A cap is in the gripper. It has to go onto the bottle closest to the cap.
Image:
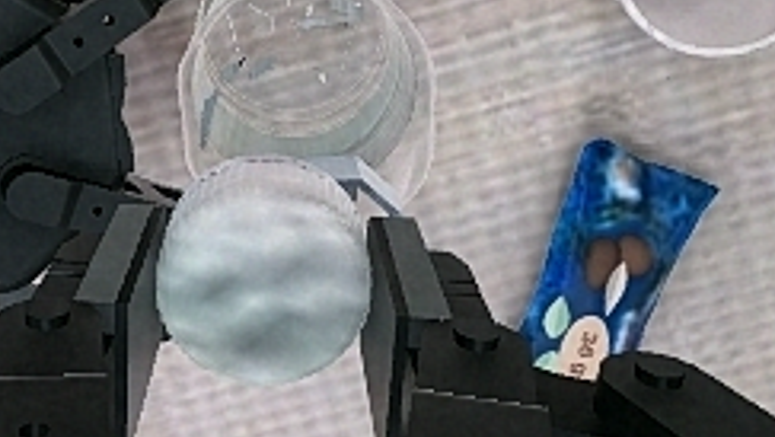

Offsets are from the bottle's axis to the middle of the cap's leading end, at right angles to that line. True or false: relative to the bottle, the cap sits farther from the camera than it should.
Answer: False
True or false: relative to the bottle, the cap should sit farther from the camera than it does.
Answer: True
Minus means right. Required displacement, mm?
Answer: -10.8 mm
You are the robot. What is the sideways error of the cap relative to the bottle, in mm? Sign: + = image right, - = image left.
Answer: -10.8 mm
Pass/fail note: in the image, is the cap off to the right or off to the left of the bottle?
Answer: Off to the left
